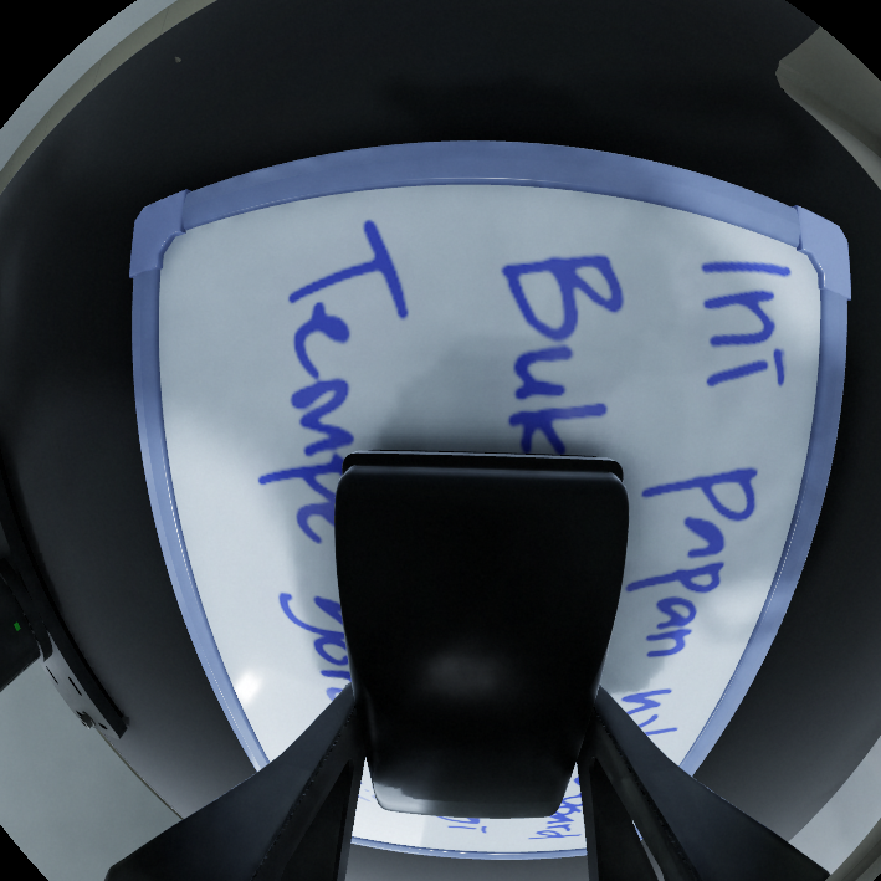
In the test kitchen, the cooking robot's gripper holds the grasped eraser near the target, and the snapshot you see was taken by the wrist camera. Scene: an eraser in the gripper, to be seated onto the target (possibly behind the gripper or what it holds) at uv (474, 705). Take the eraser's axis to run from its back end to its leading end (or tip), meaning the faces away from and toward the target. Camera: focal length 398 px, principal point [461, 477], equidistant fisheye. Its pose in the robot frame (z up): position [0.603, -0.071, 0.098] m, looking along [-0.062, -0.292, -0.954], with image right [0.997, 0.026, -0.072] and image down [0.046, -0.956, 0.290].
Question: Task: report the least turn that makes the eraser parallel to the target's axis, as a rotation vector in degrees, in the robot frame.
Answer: [5, -1, 0]
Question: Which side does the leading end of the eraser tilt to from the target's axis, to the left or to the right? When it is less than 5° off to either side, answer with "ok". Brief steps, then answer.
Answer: Leading end at [475, 666]
20 mm back along its center line: [472, 723]
If it were straight, that would be at [470, 727]
The difference has a component of 1.7 px to the right
At about 4.67 px/mm, that's 1.7 / 4.67 = 0.4 mm
Its back end leans asin(0.4 / 20) = 1° that way, so its leading end points to the left
Answer: ok
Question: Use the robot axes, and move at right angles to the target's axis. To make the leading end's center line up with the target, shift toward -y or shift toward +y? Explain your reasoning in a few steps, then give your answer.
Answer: Move to the right ≈ 0.5 mm, along [1.00, 0.00, 0.00]
Move further from the camera ≈ 24.3 mm, along [0.00, -1.00, 0.00]
y: 0.5 × 0.0 + 24.3 × -1.0 = -24.3 mm
Answer: -y
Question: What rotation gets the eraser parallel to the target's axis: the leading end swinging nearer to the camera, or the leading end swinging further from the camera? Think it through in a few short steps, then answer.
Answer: If it were straight, the eraser would be seen about 44° from end-on
It's seen about 40° from end-on
Its back end leans 44 - 40 = 4° nearer to the camera, so its leading end points further from the camera
Answer: nearer
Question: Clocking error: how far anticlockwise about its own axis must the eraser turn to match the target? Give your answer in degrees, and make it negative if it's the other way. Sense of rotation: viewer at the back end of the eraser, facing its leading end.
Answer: -1
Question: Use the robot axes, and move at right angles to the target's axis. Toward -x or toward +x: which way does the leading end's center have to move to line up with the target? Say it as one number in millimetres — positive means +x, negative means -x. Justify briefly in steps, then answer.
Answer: Move to the right ≈ 0.5 mm, along [1.00, 0.00, 0.00]
Move further from the camera ≈ 24.3 mm, along [0.00, -1.00, 0.00]
x: 0.5 × 1.0 + 24.3 × 0.0 = 0.5 mm
Answer: 0.5
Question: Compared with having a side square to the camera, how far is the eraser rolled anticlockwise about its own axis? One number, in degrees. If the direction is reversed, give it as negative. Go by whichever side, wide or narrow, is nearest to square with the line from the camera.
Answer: -1
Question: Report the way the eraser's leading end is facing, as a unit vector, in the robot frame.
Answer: [-0.02, -0.08, -1.00]
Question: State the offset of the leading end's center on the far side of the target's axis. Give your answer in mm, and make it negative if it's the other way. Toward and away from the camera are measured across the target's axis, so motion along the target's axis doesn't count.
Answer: -24.3
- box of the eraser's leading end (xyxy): [356, 449, 610, 782]
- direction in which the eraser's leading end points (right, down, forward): [0.05, -0.21, 0.98]
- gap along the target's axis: 7.2 mm
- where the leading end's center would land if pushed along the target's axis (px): [476, 648]
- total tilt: 5°
